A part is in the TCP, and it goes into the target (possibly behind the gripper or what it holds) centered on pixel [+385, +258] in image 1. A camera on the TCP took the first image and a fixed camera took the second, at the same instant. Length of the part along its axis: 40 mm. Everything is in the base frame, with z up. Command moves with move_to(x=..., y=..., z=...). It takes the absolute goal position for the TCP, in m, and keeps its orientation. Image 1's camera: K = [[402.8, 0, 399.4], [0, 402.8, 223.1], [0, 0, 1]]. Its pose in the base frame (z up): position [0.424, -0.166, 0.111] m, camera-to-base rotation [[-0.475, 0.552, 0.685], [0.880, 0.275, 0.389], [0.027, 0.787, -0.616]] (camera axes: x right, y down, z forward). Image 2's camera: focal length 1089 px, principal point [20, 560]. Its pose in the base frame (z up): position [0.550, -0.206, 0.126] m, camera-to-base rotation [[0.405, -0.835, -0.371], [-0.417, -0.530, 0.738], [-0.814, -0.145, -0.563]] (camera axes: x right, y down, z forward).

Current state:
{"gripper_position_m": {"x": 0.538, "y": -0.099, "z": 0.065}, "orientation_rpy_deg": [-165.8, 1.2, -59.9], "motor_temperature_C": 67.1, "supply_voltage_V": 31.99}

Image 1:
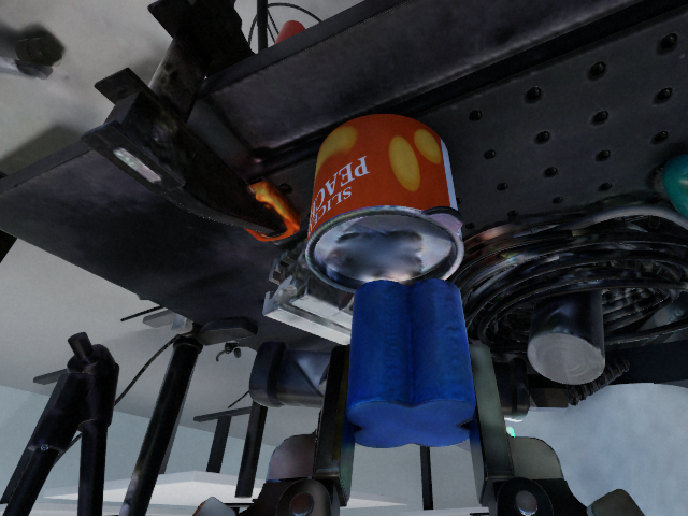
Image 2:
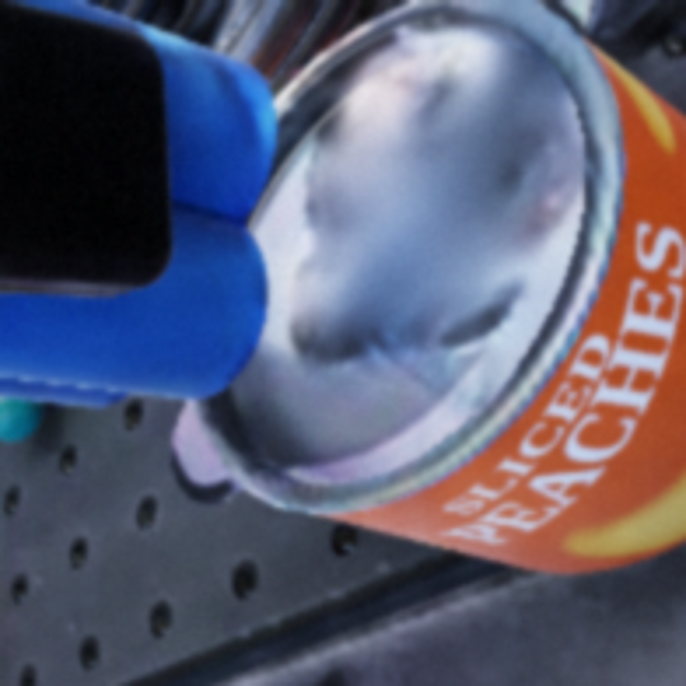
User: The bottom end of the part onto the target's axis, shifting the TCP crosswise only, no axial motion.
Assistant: move_to(x=0.546, y=-0.103, z=0.065)
